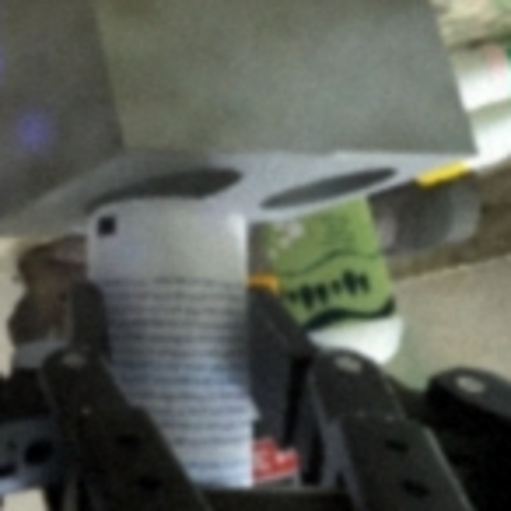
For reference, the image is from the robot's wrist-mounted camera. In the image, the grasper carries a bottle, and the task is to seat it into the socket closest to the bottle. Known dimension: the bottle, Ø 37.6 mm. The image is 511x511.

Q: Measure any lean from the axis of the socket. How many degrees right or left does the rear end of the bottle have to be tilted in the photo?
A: 12° right.

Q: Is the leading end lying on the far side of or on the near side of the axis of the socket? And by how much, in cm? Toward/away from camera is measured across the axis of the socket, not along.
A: Hard to tell from this view: probably between 1.50 cm to the near side and 0.40 cm to the far side. I'd look again from closer, or from another side.
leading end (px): (165, 210)
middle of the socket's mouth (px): (161, 195)
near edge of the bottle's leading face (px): (162, 195)
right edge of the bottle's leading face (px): (240, 209)
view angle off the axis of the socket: 78 deg
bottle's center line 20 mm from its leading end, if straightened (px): (183, 290)
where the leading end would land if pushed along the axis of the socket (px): (161, 192)
